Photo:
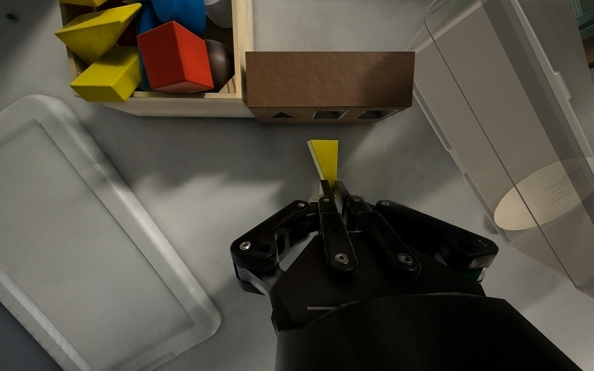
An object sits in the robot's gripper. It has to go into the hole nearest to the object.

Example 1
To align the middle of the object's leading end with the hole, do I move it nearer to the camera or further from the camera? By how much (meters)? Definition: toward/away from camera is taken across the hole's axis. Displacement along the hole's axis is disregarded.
Unclear from this view: probably between 0.005 m nearer and 0.011 m further. I'd look again from closer, or from another side.
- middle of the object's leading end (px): (321, 141)
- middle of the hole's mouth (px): (328, 115)
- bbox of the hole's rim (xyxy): [313, 110, 346, 119]
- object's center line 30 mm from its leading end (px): (320, 172)
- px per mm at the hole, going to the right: 1.0
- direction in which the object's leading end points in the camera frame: [0.01, -0.98, -0.18]
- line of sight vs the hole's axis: 76.3°
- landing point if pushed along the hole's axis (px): (321, 114)
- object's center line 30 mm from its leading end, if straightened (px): (321, 172)
